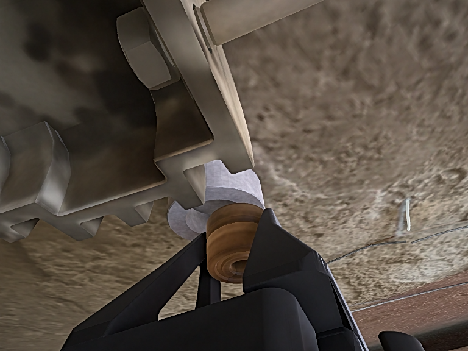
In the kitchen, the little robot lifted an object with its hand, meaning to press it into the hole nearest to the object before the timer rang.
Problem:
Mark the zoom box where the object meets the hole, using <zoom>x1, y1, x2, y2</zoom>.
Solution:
<zoom>150, 120, 330, 300</zoom>
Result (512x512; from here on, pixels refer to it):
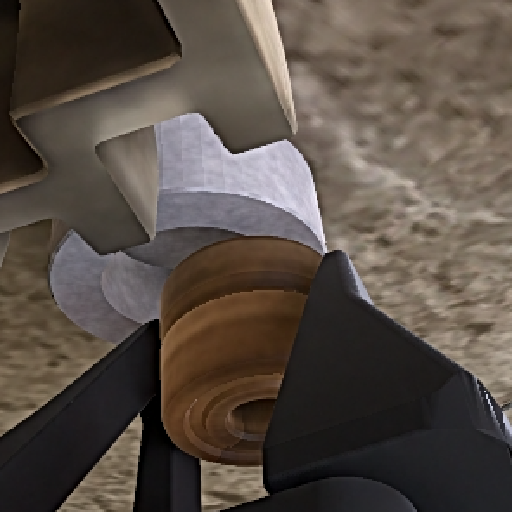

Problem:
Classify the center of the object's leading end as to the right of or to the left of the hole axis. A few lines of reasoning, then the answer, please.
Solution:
Leading end at (249,292), hole at (190,282)
Gap along the axis ≈ 7.2 mm
Pushed straight in, it lands at (246,261)
Its miss has a component of 57.1 px to the right
Scale that way ≈ 5.14 px/mm
Offset = 57.1 / 5.14 = 11.1 mm
=> right

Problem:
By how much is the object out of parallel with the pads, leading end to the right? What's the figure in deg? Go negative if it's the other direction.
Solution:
0

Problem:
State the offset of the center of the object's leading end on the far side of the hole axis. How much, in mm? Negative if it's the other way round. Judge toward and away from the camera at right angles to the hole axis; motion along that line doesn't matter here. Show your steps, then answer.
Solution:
Leading end at (249,292), hole at (190,282)
Gap along the axis ≈ 7.2 mm
Pushed straight in, it lands at (246,261)
Its miss has a component of 15.8 px nearer to the camera
Scale that way ≈ 3.01 px/mm
Offset = 15.8 / 3.01 = 5.2 mm
=> -5.2

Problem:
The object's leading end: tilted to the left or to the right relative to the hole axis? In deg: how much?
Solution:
0°
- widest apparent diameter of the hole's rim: 177 px
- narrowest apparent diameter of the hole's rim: 102 px
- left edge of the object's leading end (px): (161,300)
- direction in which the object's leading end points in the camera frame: [-0.08, -0.67, 0.74]
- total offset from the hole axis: 12.3 mm
